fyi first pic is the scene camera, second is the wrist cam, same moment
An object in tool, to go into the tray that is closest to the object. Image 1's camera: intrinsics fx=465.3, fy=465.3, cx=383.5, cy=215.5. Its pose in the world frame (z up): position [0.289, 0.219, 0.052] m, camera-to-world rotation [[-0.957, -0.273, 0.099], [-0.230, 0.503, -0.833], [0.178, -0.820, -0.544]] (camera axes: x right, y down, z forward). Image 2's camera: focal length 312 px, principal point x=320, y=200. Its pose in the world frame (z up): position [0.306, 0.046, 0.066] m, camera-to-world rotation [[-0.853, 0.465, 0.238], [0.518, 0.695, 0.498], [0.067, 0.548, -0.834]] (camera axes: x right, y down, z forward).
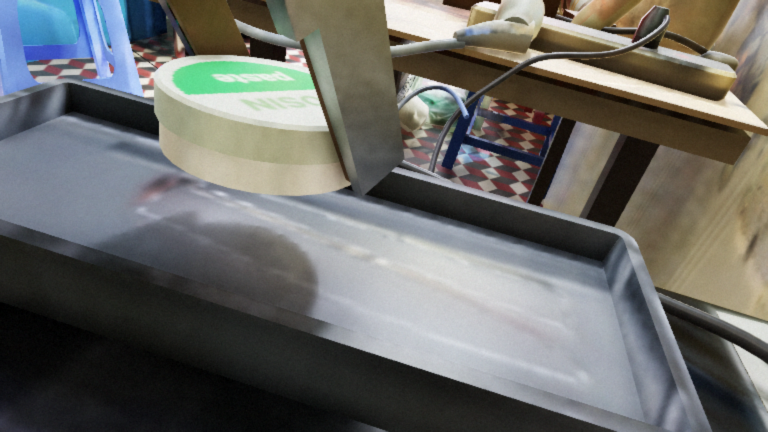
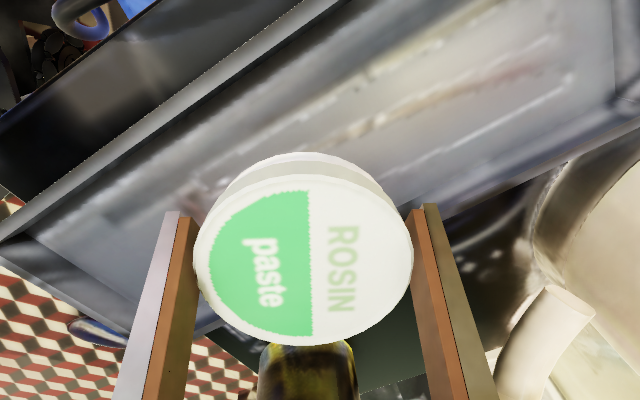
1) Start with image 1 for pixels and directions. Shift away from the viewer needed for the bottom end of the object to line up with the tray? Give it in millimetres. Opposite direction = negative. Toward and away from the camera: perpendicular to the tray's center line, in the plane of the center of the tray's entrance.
4

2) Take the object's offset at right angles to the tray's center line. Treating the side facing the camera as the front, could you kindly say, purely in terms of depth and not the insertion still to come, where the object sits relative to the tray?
In front of it

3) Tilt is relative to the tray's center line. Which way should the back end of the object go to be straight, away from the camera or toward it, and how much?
Toward the camera, 4 degrees.

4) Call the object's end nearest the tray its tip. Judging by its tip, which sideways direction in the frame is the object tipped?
Left

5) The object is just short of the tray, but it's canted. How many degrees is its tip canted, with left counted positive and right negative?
+3°

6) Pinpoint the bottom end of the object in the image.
x=268, y=147

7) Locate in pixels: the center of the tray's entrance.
x=284, y=205

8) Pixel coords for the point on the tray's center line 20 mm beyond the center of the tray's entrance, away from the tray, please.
x=288, y=151

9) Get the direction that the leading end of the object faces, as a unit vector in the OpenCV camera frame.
[-0.21, 0.85, 0.48]

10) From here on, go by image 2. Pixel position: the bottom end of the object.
x=305, y=237

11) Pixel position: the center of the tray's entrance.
x=302, y=182

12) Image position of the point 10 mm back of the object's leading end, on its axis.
x=305, y=256

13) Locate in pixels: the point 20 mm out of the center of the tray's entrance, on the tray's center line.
x=304, y=213

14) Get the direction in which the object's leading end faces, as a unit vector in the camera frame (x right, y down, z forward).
[-0.04, -0.48, 0.88]

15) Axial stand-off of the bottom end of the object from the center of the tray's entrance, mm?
23 mm

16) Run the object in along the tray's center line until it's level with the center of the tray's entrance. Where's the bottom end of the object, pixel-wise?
x=303, y=198

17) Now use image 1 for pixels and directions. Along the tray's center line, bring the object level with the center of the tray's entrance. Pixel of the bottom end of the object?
x=265, y=212

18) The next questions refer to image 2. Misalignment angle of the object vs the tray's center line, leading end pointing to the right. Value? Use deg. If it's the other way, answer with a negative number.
1
